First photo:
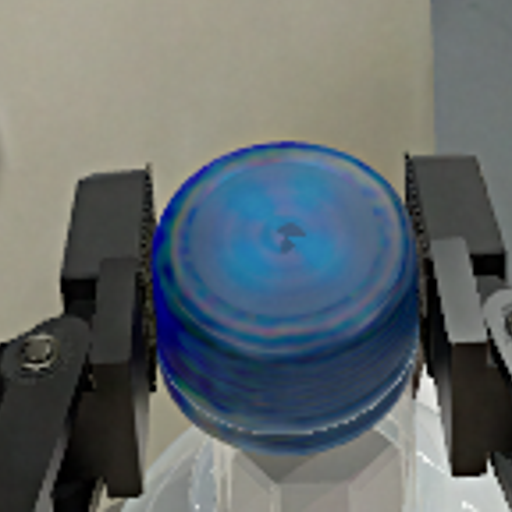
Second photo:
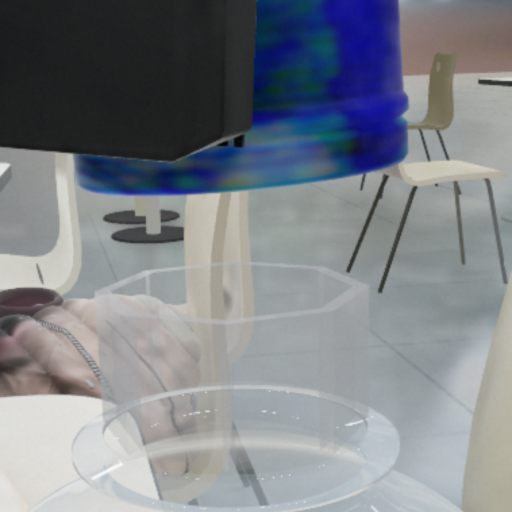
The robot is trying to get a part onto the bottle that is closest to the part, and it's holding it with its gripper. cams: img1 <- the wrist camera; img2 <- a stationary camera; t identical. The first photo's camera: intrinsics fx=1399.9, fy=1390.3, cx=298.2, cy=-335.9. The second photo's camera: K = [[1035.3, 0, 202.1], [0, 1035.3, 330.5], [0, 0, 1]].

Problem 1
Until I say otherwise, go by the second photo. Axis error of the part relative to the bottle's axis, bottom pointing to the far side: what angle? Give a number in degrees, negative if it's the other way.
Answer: 0
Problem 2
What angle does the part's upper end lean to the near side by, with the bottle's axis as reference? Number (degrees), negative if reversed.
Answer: 0
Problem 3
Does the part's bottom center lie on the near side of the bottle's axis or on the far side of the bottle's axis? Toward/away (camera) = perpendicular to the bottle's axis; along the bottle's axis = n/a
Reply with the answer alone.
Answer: Far side
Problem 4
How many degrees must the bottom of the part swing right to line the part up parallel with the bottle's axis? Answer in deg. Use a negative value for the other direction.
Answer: -3
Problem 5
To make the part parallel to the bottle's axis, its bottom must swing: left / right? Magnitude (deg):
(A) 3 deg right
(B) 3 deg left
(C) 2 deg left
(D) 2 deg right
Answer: B
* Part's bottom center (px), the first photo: [287, 335]
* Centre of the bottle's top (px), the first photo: [313, 400]
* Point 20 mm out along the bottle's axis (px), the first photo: [307, 280]
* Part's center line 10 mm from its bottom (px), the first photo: [285, 278]
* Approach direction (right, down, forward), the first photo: [0.04, 0.92, 0.40]
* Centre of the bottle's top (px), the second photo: [231, 288]
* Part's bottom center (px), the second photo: [241, 170]
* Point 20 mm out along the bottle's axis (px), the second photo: [224, 74]
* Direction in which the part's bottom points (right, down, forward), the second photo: [0.09, 0.96, 0.26]
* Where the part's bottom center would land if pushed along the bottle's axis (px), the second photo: [244, 282]
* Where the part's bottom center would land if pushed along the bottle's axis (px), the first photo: [290, 399]
